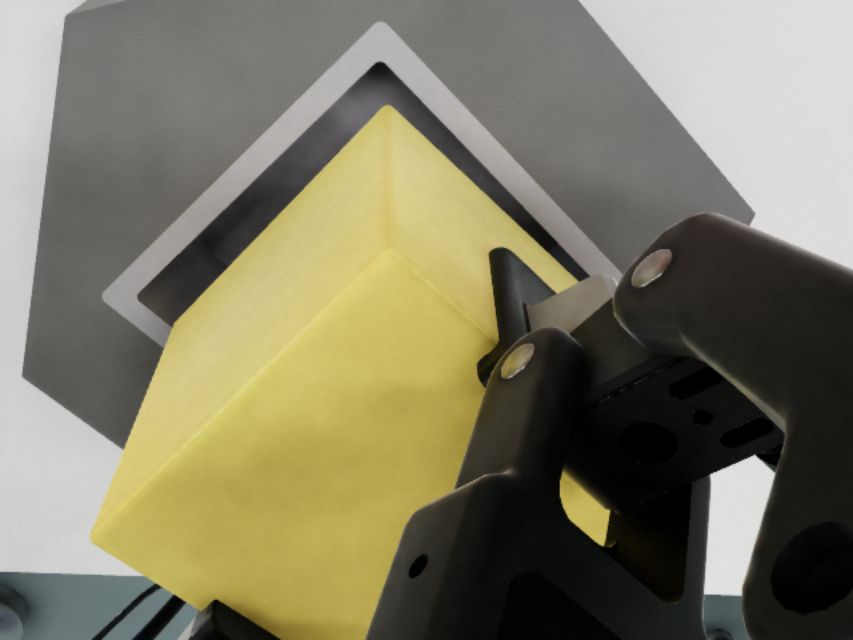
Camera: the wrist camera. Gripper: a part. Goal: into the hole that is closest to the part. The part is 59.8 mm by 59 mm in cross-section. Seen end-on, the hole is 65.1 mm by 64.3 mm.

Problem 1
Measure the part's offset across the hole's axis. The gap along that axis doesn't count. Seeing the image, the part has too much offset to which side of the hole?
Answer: The right
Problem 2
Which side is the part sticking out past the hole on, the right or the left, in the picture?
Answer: right
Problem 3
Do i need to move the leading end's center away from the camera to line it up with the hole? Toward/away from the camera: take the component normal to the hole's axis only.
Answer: No
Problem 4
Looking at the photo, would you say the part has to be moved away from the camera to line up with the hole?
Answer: No
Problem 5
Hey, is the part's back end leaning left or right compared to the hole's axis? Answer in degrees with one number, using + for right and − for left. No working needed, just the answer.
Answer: 0
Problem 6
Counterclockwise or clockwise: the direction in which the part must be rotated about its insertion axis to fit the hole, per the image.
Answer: clockwise
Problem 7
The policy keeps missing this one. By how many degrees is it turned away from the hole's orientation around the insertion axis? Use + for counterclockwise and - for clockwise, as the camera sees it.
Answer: 2°
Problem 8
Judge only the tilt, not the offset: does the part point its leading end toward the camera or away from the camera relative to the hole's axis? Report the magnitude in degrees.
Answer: Away, 1 degree
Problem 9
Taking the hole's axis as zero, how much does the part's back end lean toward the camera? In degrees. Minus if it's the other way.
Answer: 1
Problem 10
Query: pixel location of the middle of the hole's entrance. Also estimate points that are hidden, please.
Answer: (376, 299)
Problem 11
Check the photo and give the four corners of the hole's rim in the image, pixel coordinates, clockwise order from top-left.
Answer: (134, 297), (380, 58), (614, 301), (373, 488)
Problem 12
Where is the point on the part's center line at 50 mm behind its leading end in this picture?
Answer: (394, 478)
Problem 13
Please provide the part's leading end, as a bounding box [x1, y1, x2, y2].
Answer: [172, 100, 609, 490]
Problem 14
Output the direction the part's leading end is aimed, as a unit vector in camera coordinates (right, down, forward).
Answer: [-0.04, -0.48, 0.88]
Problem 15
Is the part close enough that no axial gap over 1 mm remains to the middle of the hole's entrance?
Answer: Yes
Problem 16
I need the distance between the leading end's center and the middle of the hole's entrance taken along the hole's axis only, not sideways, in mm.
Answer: 0.6 mm
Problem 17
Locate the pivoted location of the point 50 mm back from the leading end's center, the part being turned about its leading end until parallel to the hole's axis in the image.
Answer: (392, 481)
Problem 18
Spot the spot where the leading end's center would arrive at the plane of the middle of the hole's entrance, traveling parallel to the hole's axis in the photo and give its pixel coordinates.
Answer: (392, 315)
